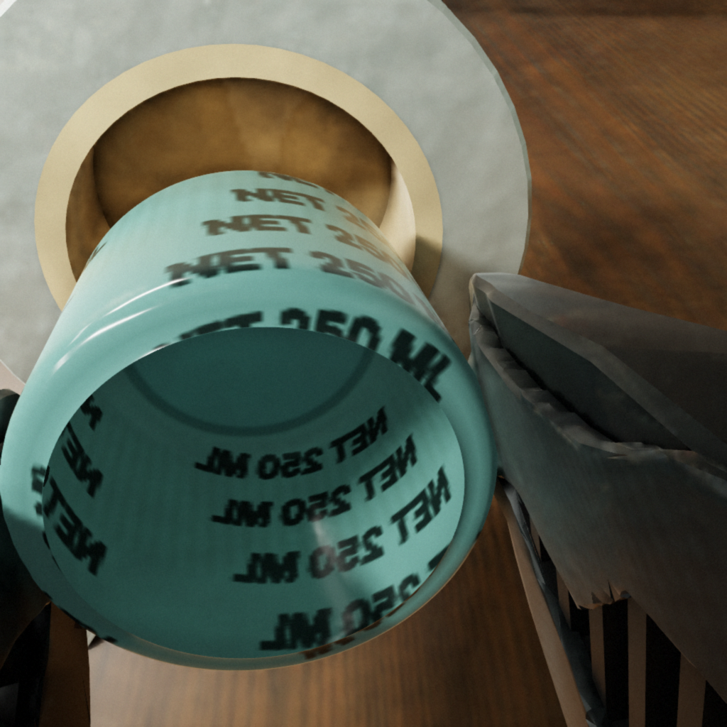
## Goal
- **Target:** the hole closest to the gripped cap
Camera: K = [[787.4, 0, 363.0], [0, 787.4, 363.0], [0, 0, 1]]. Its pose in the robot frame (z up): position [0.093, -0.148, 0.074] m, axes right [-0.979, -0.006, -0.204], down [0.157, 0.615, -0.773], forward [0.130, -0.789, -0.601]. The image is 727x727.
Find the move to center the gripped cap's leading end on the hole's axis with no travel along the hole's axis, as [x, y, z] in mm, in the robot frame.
[-1.0, -0.1, 4.3]
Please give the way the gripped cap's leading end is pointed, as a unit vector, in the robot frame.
[0.19, -0.98, -0.11]
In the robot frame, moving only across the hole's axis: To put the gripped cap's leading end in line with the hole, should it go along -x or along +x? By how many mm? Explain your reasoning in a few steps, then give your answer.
Move right ≈ -0.3 mm, along [-0.95, -0.12, -0.29]
Move to the far side ≈ -4.4 mm, along [0.28, 0.04, -0.96]
x: -0.3 × -0.95 + -4.4 × 0.28 = -0.9 mm
Answer: 0.9 mm -x
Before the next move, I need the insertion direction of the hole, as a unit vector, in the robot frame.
[0.13, -0.99, 0.00]
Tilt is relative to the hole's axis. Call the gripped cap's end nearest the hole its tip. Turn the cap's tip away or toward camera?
toward
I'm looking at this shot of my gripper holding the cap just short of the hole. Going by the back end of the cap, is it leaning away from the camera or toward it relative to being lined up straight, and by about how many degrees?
Toward the camera, 7°
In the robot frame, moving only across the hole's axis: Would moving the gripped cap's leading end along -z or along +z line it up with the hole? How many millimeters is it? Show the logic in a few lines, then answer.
Move right ≈ -0.3 mm, along [-0.95, -0.12, -0.29]
Move to the far side ≈ -4.4 mm, along [0.28, 0.04, -0.96]
z: -0.3 × -0.29 + -4.4 × -0.96 = 4.3 mm
Answer: 4.3 mm +z
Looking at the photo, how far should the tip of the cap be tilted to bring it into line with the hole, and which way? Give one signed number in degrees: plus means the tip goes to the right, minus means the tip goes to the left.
2°
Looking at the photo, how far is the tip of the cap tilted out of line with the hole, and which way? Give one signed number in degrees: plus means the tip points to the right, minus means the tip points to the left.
-2°
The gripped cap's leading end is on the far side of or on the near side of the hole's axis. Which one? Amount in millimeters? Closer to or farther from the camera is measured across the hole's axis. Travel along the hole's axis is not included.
4.4 mm to the far side
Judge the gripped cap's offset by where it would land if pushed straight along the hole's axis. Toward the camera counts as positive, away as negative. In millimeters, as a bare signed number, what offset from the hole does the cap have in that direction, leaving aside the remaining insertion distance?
-4.4
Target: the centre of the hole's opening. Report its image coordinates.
(246, 252)
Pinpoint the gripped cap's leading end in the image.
(249, 324)
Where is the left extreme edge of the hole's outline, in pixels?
(66, 249)
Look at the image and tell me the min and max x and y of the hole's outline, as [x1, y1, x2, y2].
[65, 77, 415, 387]
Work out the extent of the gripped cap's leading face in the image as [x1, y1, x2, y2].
[83, 166, 404, 454]
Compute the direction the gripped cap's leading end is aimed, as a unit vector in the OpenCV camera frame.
[-0.16, -0.48, 0.86]
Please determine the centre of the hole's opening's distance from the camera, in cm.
8.1 cm
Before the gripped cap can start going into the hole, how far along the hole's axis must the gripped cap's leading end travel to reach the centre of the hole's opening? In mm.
6.5 mm
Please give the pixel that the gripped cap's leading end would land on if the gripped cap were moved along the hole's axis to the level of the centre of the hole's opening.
(249, 290)
